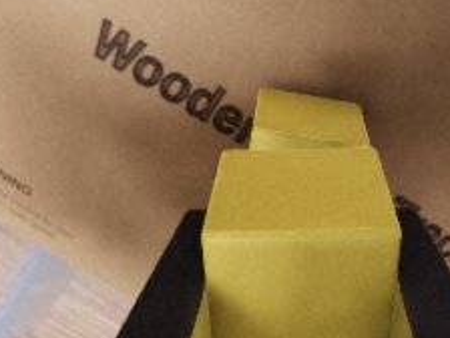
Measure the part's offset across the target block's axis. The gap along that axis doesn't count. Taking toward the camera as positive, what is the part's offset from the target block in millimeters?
10 mm
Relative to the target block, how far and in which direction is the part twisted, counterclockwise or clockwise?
It's twisted 12° counterclockwise.
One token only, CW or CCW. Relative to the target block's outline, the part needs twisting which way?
CW
